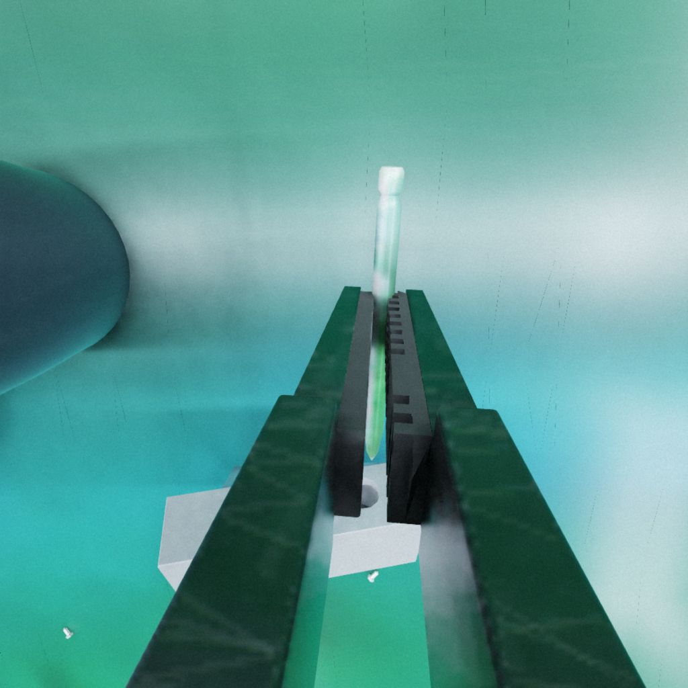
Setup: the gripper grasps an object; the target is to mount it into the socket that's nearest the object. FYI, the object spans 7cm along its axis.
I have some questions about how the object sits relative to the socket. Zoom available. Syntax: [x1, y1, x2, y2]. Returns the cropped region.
[300, 360, 490, 550]
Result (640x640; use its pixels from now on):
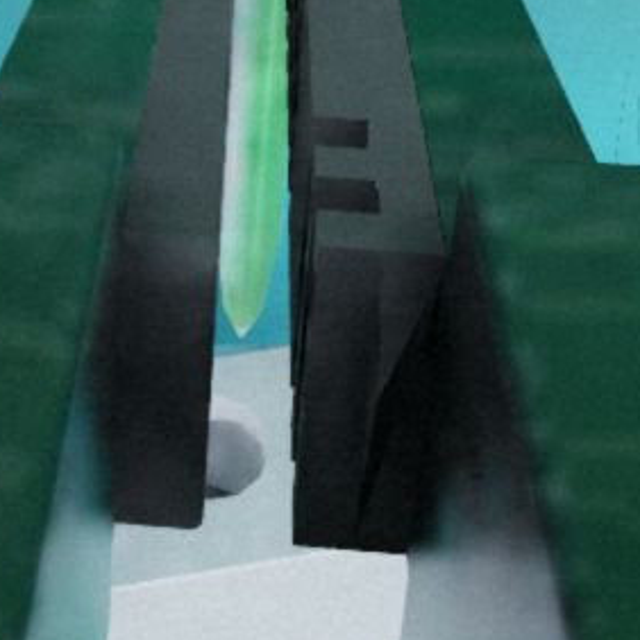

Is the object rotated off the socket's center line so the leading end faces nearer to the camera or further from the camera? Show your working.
If it were straight, the object would be seen about 32° from end-on
It's seen about 50° from end-on
Its rear end leans 50 - 32 = 18° further from the camera, so its leading end points nearer to the camera
=> Nearer

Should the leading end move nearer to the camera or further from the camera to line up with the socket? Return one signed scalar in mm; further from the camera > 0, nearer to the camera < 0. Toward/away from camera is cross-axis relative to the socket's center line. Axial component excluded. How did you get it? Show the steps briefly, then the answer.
Leading end at (241, 339), socket at (211, 445)
Gap along the axis ≈ 16.9 mm
Pushed straight in, it lands at (231, 450)
Its miss has a component of 2.6 px nearer to the camera
Scale that way ≈ 11.04 px/mm
Offset = 2.6 / 11.04 = 0.2 mm
=> 0.2

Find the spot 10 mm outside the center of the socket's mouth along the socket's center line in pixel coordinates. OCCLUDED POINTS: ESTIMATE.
(216, 382)

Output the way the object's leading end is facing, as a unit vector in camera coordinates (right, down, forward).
[-0.03, 0.90, 0.43]

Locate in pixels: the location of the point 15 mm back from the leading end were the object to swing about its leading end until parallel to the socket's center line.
(251, 219)
